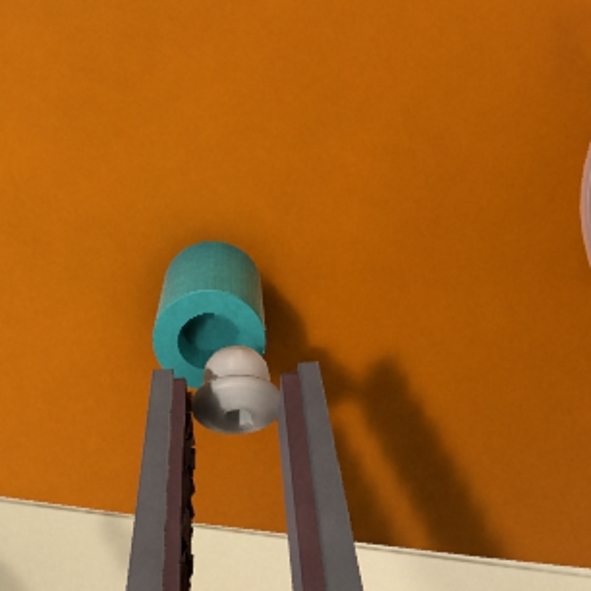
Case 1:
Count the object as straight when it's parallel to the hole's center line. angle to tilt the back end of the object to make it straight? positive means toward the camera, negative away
+21.0°
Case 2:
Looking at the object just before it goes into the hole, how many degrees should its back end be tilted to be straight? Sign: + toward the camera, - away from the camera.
+21.0°
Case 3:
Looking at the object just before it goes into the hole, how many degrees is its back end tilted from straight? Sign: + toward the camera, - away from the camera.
-21.0°
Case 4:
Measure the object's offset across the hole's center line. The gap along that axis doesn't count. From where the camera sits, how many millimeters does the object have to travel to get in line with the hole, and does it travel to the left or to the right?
5.6 mm, to the left
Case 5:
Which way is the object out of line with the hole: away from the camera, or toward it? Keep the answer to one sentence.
It is out of line toward the camera.
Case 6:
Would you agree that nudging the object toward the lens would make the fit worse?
Yes
